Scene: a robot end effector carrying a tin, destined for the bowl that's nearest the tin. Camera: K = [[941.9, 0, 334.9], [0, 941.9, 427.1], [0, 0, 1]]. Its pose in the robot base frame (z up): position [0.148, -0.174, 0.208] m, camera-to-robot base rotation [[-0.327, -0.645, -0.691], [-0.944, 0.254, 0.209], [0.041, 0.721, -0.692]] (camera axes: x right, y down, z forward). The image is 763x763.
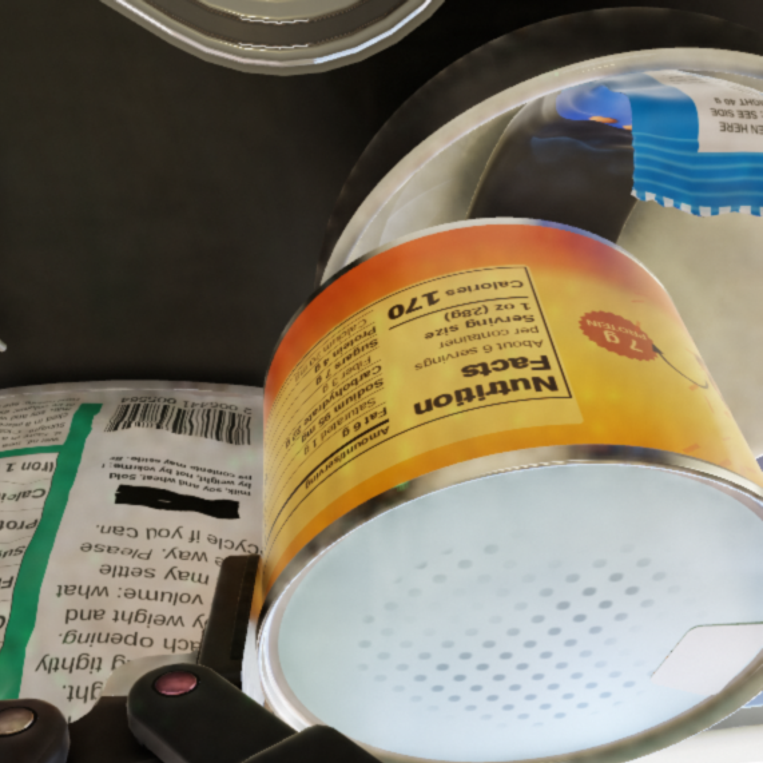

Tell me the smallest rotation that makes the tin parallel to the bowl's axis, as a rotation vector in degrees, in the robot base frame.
[-1, -3, 0]
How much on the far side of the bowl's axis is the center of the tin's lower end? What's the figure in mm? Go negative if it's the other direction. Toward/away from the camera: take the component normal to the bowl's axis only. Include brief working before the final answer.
Leading end at (472,400), bowl at (604,338)
Gap along the axis ≈ 6.7 mm
Pushed straight in, it lands at (468,378)
Its miss has a component of 0.9 px away from the camera
Scale that way ≈ 3.55 px/mm
Offset = 0.9 / 3.55 = 0.3 mm
=> +0.3
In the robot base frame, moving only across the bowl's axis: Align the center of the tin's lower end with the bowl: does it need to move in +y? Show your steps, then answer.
Move right ≈ 28.1 mm, along [0.01, -1.00, 0.00]
Move away from the camera ≈ -0.3 mm, along [-1.00, -0.01, 0.00]
y: 28.1 × -1.0 + -0.3 × -0.01 = -28.1 mm
=> No
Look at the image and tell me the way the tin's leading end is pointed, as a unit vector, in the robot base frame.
[-0.04, 0.03, -1.00]
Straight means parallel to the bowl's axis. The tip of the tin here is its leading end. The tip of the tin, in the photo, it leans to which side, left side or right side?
left
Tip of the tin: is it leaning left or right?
Left.
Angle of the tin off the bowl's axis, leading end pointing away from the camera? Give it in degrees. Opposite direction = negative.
+3
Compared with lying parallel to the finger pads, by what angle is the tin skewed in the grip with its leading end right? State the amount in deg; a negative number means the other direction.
-2
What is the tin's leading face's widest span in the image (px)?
427 px
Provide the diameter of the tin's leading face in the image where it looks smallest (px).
312 px
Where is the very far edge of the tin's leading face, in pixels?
(517,527)
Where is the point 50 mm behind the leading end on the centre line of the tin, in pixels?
(520,605)
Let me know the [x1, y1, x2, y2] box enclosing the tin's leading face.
[263, 216, 685, 536]
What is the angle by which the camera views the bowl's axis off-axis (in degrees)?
44°
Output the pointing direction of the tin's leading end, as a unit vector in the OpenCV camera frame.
[-0.05, -0.68, 0.73]
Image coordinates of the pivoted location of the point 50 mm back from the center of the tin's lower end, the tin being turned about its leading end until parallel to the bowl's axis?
(515,615)
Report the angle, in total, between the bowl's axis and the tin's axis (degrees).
3°
